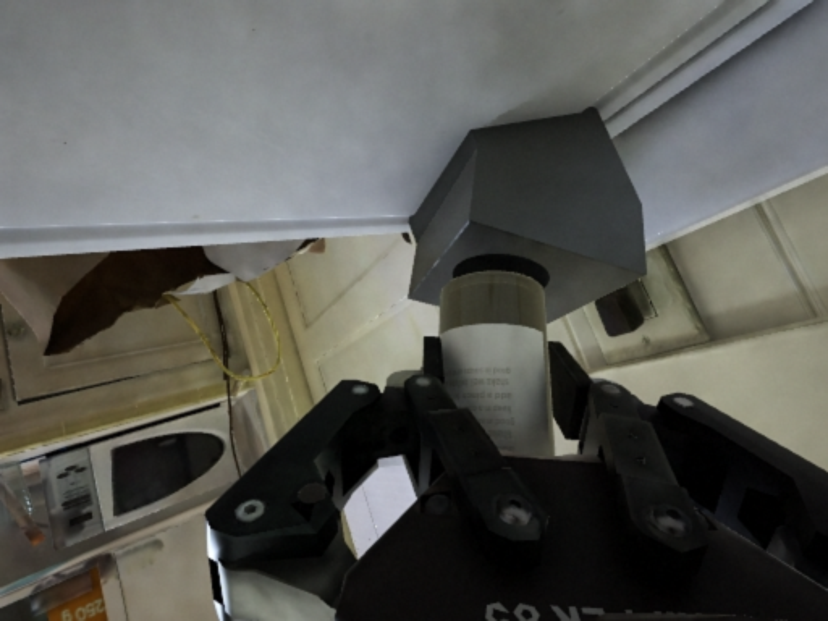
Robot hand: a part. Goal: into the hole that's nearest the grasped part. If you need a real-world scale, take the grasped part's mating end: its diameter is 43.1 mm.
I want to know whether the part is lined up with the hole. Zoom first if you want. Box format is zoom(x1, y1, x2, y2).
zoom(230, 100, 660, 530)
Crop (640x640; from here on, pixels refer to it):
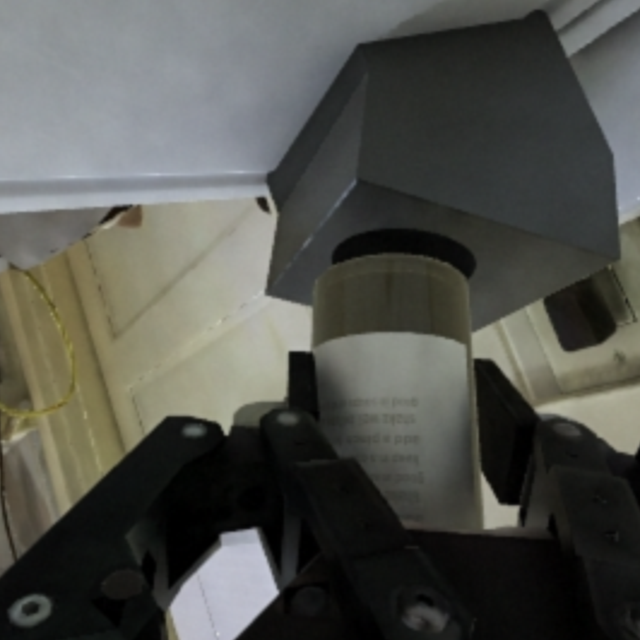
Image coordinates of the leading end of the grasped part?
(388, 283)
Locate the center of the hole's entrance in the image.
(401, 264)
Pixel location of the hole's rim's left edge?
(331, 260)
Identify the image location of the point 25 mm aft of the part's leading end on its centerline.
(390, 368)
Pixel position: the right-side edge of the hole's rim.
(475, 269)
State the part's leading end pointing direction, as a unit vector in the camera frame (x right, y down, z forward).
[0.05, -0.94, 0.35]
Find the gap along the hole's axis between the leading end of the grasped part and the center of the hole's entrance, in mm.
16 mm
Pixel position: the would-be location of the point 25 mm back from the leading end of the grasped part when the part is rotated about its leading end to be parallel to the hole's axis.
(381, 366)
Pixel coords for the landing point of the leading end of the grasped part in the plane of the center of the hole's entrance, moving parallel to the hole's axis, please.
(392, 234)
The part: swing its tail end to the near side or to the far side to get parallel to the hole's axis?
near side
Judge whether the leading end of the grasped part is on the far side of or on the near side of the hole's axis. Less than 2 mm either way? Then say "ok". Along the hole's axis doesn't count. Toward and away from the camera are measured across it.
near side
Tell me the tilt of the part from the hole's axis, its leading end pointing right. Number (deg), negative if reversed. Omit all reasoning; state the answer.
-5.3
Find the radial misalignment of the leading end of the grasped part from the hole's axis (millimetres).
19 mm
